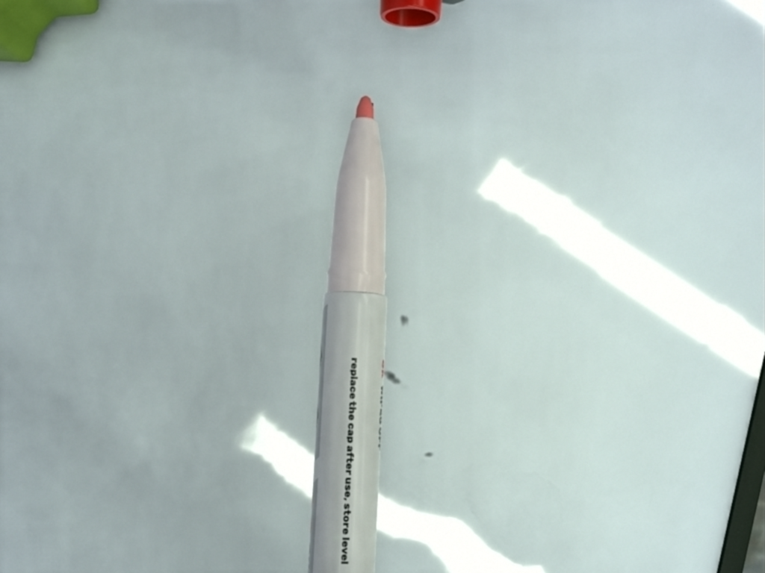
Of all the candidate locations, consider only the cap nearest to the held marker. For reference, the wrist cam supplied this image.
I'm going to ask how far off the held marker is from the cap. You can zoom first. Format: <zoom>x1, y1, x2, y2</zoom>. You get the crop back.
<zoom>160, 0, 490, 330</zoom>
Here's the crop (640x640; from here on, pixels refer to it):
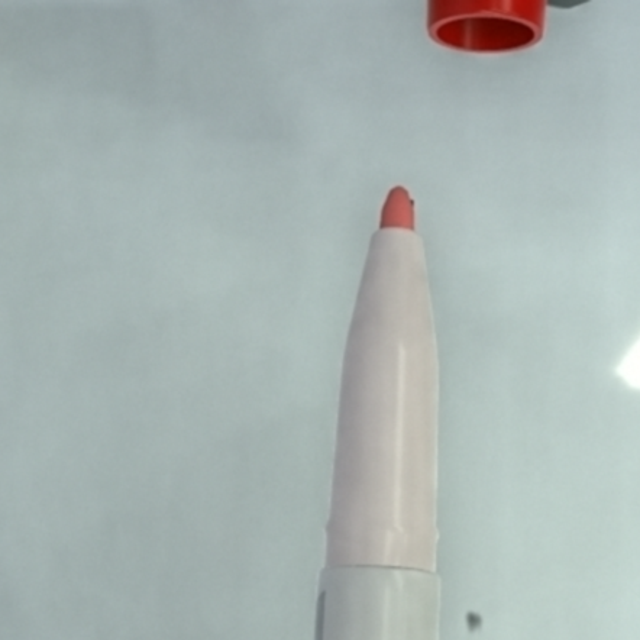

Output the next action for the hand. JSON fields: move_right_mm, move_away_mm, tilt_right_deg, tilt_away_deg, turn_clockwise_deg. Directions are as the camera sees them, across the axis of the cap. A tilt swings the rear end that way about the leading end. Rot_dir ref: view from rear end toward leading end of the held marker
{"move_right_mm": 7.0, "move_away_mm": 6.5, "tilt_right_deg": 1, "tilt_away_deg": 8, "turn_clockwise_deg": 0}

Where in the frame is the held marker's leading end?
(399, 187)

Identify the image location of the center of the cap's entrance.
(485, 34)

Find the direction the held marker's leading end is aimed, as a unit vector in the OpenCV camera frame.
[0.05, -0.99, 0.12]

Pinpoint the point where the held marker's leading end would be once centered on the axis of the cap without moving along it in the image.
(479, 207)

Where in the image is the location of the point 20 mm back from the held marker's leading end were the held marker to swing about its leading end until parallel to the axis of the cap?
(392, 424)

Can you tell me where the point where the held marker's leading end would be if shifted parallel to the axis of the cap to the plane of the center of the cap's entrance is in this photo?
(405, 5)
